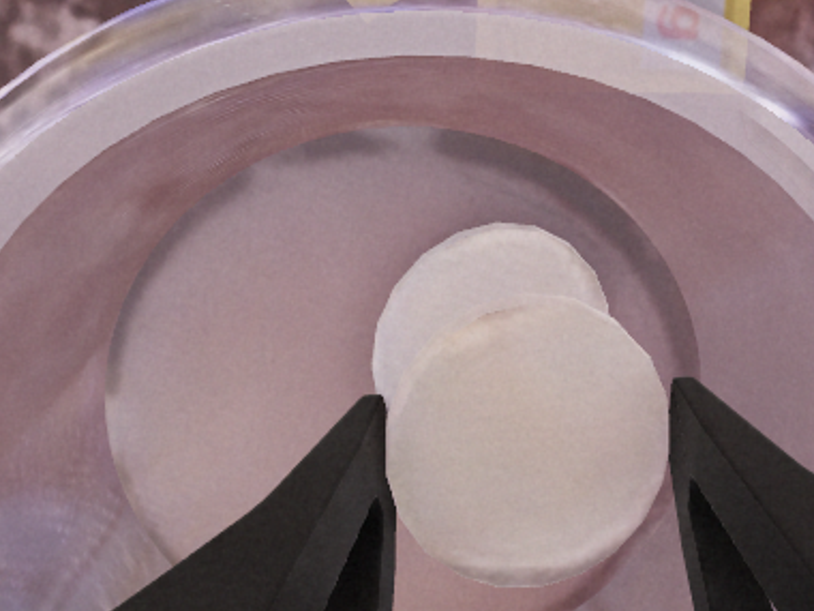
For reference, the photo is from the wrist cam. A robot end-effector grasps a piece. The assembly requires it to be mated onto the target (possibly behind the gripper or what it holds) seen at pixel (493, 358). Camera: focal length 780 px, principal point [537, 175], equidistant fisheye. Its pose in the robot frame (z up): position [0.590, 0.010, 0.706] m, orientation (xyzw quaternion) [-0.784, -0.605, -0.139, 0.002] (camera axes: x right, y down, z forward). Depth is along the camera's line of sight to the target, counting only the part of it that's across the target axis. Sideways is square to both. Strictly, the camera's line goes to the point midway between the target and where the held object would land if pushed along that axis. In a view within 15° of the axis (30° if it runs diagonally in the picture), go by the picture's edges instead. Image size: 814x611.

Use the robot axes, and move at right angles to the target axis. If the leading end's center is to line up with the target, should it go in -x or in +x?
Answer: +x
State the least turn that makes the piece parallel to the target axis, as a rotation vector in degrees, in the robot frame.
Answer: [0, 1, 0]
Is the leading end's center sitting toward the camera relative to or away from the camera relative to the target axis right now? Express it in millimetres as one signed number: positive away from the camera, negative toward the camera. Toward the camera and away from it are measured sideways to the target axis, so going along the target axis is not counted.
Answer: -3
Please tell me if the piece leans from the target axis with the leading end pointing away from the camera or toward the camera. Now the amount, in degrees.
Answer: 1° away
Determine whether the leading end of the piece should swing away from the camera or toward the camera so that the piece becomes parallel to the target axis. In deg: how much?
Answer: 1° toward
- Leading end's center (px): [529, 444]
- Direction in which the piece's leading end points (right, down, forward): [-0.22, -0.15, 0.96]
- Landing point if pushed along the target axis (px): [485, 344]
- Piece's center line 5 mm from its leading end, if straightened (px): [536, 460]
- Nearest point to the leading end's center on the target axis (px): [539, 460]
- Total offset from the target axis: 3 mm
